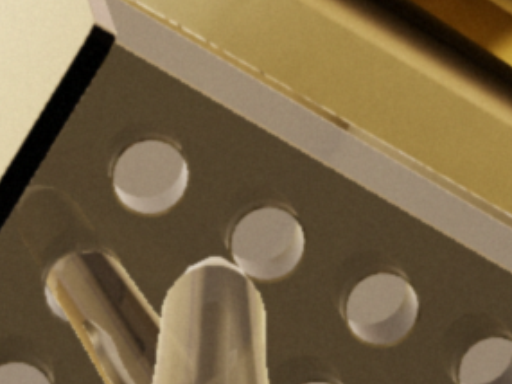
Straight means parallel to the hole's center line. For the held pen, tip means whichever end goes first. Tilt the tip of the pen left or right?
Left

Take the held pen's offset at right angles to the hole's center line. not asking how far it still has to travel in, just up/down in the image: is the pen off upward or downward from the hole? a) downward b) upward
b

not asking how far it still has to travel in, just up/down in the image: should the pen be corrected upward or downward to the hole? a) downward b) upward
a
